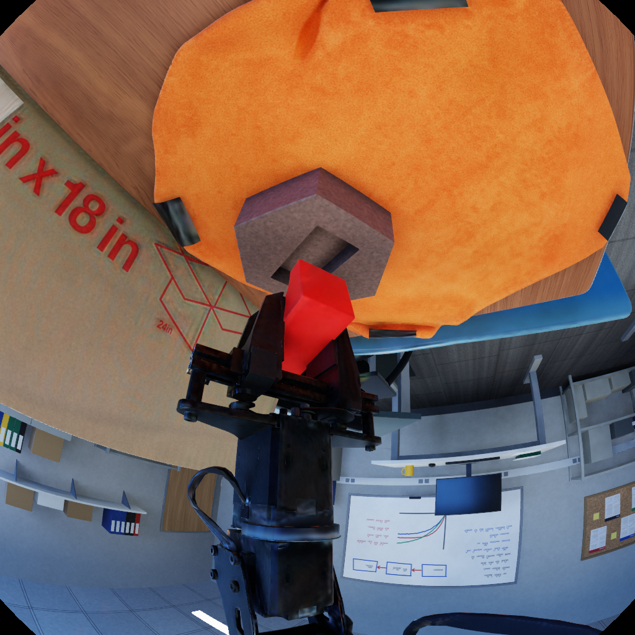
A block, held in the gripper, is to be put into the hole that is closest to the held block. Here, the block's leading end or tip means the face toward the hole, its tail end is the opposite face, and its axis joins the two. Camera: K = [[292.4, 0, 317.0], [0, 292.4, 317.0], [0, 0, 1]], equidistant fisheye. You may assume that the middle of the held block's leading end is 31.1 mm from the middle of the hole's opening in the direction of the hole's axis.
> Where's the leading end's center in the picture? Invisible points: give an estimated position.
(295, 306)
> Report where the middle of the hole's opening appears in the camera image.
(311, 264)
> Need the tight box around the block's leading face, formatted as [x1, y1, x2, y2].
[251, 257, 345, 343]
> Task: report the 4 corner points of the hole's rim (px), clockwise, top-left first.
(317, 225), (359, 249), (307, 293), (270, 277)
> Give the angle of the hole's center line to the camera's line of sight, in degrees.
49 degrees
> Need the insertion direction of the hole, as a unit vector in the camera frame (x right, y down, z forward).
[0.09, -0.85, 0.51]
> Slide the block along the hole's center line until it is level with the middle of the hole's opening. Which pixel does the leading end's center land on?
(302, 264)
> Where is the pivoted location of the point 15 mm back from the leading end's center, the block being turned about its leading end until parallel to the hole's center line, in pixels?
(292, 329)
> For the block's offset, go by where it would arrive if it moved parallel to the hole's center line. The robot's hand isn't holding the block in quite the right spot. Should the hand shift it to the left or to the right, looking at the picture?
It should shift it to the right.
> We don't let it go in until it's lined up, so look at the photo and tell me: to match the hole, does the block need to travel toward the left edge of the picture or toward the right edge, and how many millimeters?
Toward the right edge, 6 mm
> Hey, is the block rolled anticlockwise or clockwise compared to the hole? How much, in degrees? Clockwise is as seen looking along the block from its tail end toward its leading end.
Anticlockwise, 1 degree
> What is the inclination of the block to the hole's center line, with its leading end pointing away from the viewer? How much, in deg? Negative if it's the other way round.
16
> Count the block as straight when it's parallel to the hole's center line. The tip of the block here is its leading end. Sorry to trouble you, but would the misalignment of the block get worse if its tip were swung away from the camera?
Yes
